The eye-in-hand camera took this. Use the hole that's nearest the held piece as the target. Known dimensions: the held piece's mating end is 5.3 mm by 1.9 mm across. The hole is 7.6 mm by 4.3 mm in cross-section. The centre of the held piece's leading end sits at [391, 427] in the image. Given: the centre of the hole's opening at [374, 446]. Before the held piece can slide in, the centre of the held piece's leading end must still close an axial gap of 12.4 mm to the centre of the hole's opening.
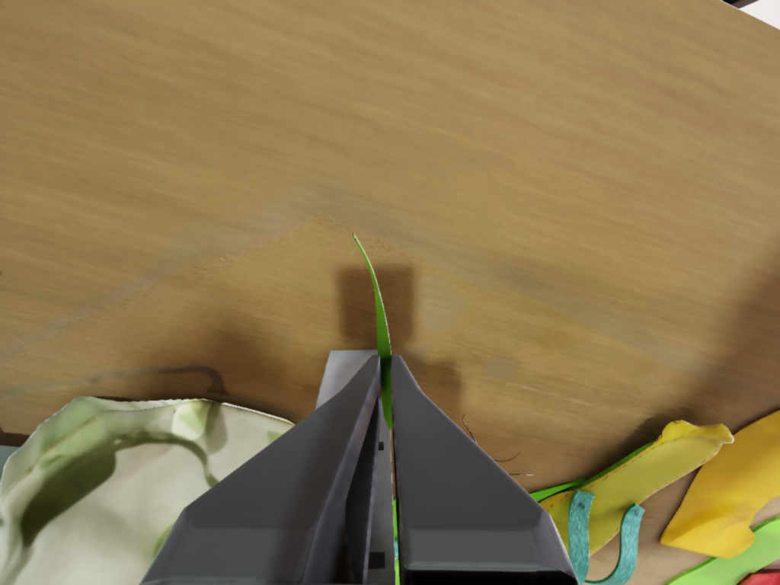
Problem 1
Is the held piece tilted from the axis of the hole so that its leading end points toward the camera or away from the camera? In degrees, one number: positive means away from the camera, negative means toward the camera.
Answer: 0.7
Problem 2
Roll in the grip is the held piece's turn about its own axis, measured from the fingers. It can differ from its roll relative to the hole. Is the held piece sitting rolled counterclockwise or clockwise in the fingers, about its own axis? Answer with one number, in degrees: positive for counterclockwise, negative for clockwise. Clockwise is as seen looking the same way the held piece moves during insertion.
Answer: 2.0
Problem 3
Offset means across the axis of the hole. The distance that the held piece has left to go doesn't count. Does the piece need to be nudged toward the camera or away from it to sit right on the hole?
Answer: Away from it
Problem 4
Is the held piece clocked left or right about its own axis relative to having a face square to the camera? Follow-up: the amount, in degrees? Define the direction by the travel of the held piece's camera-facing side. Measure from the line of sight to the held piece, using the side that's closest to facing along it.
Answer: left, 4.7°
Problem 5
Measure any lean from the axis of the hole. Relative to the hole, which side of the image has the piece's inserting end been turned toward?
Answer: Right
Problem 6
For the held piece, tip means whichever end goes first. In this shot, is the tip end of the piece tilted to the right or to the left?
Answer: It's tilted to the right.
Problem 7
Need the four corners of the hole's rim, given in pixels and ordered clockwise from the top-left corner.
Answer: [366, 442], [383, 441], [383, 450], [365, 450]
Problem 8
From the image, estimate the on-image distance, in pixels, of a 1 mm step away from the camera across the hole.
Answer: 2.0
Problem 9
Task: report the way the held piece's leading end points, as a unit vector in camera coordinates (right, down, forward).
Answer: [0.09, 0.91, 0.41]
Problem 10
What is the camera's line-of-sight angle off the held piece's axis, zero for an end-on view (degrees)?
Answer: 41.5°
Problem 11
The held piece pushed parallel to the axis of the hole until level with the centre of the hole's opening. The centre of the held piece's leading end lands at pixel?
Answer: [391, 448]
